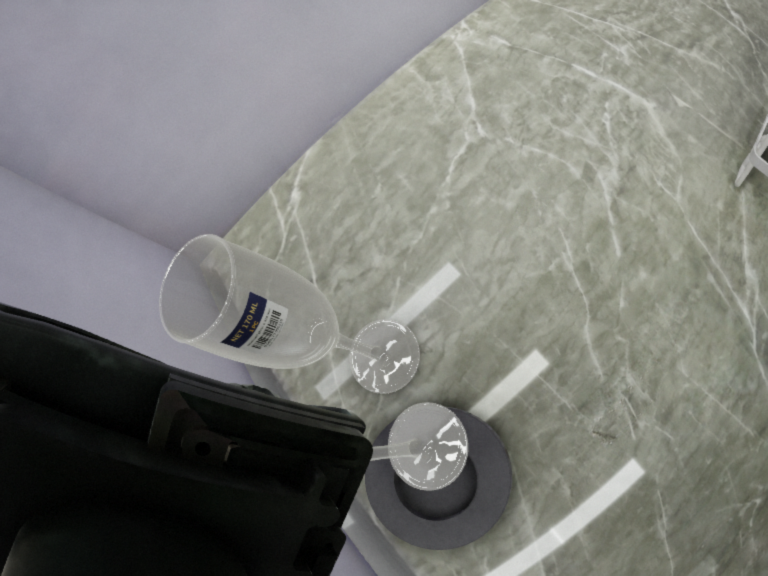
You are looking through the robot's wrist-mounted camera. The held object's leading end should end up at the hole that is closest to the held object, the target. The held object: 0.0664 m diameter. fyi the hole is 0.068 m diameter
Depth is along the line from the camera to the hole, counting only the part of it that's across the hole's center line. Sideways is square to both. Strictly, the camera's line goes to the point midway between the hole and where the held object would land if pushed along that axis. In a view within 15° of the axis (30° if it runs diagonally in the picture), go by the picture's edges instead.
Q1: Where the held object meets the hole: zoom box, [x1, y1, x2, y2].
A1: [240, 286, 530, 576]
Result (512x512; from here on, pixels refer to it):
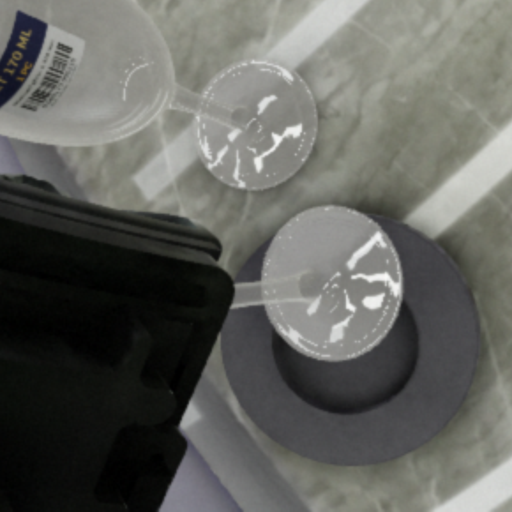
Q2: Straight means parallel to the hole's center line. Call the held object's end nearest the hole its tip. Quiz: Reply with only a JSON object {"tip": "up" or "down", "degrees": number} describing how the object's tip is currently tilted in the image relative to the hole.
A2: {"tip": "down", "degrees": 8}
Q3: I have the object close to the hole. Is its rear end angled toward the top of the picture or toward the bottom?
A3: Top
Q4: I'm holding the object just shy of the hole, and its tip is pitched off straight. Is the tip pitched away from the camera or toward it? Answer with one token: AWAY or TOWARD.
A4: TOWARD
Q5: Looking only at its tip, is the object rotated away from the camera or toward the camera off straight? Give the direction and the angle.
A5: Toward the camera, 11°
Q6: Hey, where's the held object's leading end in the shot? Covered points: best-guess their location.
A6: (330, 283)
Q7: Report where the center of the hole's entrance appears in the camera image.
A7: (343, 343)
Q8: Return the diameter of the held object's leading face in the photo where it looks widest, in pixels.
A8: 155 px
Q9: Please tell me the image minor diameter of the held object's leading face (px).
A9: 140 px
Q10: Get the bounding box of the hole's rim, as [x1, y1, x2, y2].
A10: [271, 270, 418, 414]
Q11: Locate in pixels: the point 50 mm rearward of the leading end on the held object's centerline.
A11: (264, 291)
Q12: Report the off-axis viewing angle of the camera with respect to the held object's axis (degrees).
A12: 28°
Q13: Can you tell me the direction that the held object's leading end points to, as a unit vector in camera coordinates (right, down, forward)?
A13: [0.56, 0.27, 0.78]
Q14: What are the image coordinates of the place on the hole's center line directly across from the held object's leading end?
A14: (330, 353)
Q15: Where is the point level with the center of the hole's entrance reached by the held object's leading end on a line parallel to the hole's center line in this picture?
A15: (343, 278)
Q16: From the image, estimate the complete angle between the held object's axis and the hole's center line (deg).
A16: 13°
